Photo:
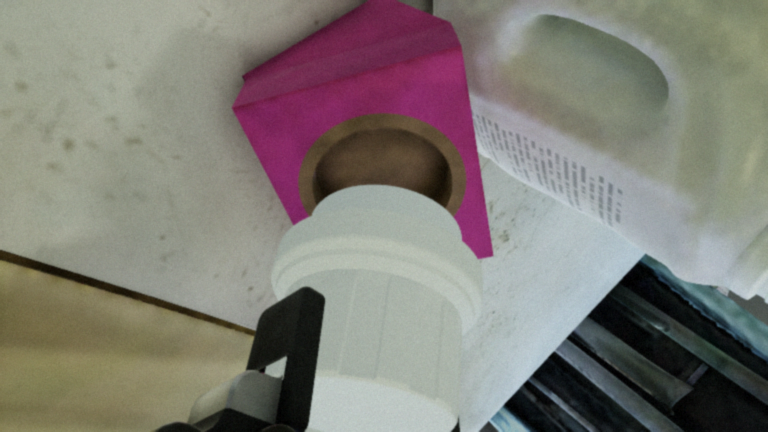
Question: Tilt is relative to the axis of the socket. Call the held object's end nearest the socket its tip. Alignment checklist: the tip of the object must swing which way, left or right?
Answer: left

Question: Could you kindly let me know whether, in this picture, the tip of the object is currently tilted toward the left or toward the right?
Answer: The tip is tilted toward the right.

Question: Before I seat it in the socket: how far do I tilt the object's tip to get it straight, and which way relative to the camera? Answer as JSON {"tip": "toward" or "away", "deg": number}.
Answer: {"tip": "away", "deg": 10}
